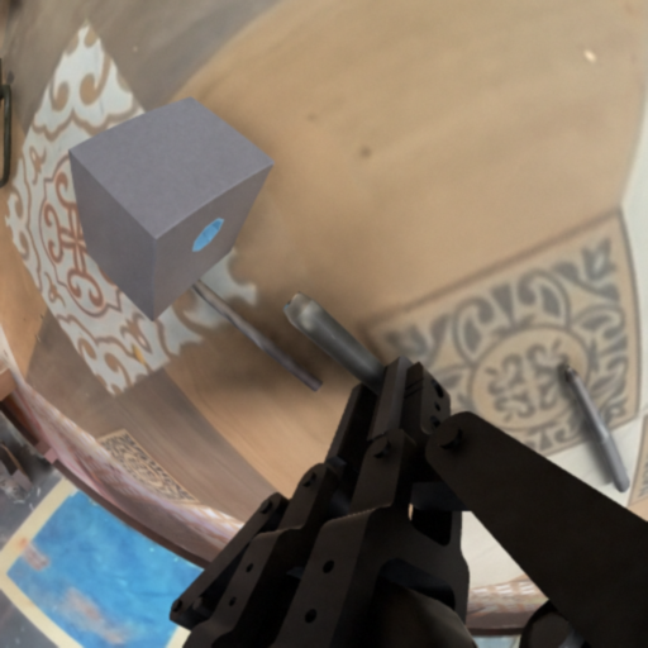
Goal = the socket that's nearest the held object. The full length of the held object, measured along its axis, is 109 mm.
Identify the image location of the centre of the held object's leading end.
(291, 300)
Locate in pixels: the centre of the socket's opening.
(208, 235)
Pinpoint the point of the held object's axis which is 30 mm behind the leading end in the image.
(359, 361)
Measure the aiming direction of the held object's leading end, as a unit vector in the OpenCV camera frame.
[-0.73, -0.66, -0.20]
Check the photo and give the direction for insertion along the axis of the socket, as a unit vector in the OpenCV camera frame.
[-0.73, -0.66, -0.15]
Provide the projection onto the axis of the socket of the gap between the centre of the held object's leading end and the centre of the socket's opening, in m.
0.0309 m
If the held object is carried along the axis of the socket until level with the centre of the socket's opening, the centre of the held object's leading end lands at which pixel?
(219, 235)
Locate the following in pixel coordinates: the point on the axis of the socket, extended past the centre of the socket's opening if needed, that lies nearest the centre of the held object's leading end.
(286, 306)
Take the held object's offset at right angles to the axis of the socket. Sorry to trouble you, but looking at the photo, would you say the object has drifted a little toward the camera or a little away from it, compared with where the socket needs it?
away
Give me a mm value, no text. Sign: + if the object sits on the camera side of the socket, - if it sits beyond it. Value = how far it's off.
-9.5
